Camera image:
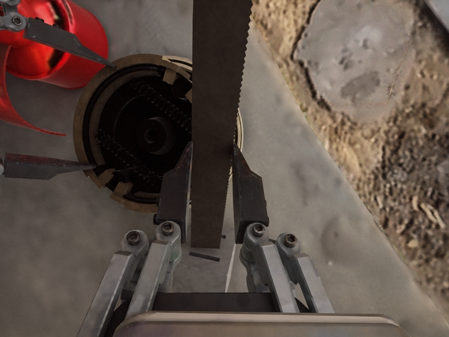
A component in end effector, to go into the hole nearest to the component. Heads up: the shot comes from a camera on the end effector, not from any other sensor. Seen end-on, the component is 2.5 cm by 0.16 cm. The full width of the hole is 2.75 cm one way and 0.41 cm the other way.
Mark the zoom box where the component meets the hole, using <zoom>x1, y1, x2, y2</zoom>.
<zoom>150, 120, 300, 270</zoom>
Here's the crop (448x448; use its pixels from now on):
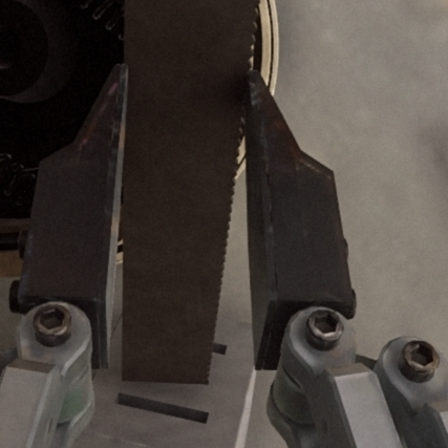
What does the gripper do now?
Tilt the component's rear end 10° to the far side, pivoting on its leading end. Roll it 13° clockwise, as seen from its rear end. Shift the component 3.2 mm to the near side. Then guide it straight in.
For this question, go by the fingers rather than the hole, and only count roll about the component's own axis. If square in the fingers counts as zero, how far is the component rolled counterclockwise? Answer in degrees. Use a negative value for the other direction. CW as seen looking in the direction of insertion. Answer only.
-1
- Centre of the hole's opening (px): [161, 407]
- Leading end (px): [165, 380]
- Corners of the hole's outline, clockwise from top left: [118, 392], [209, 412], [206, 423], [113, 403]
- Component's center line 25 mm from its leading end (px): [168, 330]
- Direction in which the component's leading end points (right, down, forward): [-0.09, 0.73, 0.68]
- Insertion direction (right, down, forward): [-0.09, 0.84, 0.53]
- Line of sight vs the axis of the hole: 40°
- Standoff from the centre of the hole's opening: 8.0 mm
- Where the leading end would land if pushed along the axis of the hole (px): [163, 399]
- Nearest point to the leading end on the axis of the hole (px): [162, 389]
